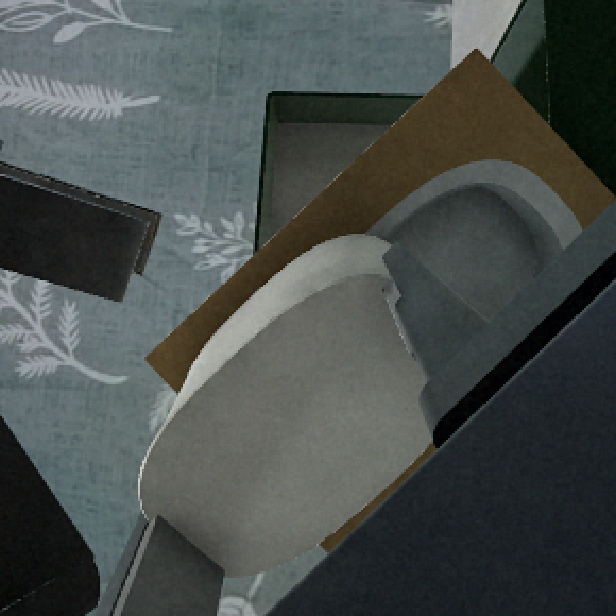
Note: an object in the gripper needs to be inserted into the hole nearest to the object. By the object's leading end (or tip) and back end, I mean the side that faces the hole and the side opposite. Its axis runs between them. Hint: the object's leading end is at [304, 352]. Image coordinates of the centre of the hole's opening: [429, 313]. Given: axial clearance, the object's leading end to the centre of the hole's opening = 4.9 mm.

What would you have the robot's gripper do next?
Swing the object's back end 6° up in the image, pivoting on its leading end. Shift the object 32.2 mm right and 9.1 mm up in the image. Then guide it straight in.
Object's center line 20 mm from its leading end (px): [302, 384]
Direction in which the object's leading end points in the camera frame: [0.03, -0.15, 0.99]
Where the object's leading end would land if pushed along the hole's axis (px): [305, 348]
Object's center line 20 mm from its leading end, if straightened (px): [302, 375]
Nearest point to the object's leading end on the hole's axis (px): [432, 317]
